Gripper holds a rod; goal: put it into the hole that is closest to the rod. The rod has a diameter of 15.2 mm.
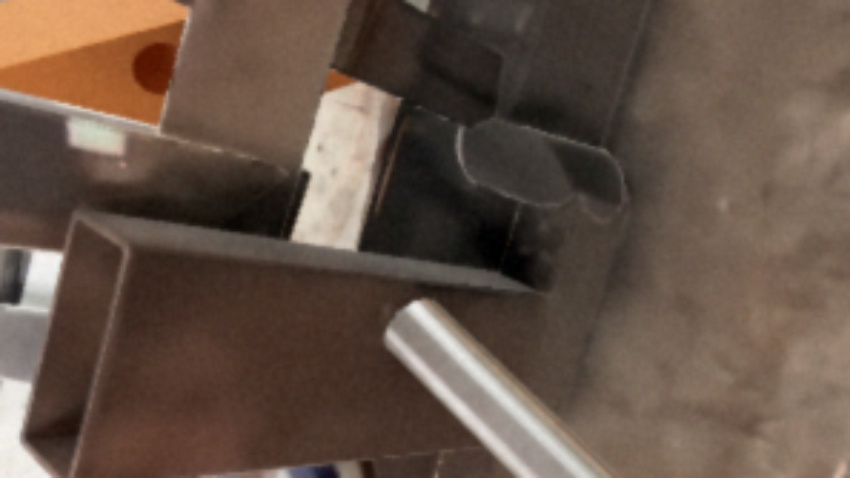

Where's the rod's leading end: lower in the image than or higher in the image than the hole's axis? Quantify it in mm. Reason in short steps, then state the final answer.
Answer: Leading end at (409, 322), hole at (161, 69)
Gap along the axis ≈ 140.1 mm
Pushed straight in, it lands at (169, 87)
Its miss has a component of 20.0 px down in the image
Scale that way ≈ 3.15 px/mm
Offset = 20.0 / 3.15 = 6.3 mm
So: lower, 6.3 mm
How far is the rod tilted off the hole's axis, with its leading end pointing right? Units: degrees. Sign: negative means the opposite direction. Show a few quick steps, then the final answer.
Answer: Leading end at (409, 322)
50 mm back along its center line: (554, 463)
If it were straight, that would be at (540, 450)
The difference has a component of 16.3 px right
At about 4.55 px/mm, that's 16.3 / 4.55 = 3.6 mm
Its tail end leans asin(3.6 / 50) = 4° that way, so its leading end points left
So: -4
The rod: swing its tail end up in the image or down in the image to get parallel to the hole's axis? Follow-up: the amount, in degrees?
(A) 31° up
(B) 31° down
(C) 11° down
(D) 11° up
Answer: D
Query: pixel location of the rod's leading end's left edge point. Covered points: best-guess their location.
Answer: (382, 339)
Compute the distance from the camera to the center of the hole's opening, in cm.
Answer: 32.2 cm
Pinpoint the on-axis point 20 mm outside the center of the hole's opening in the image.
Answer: (188, 94)
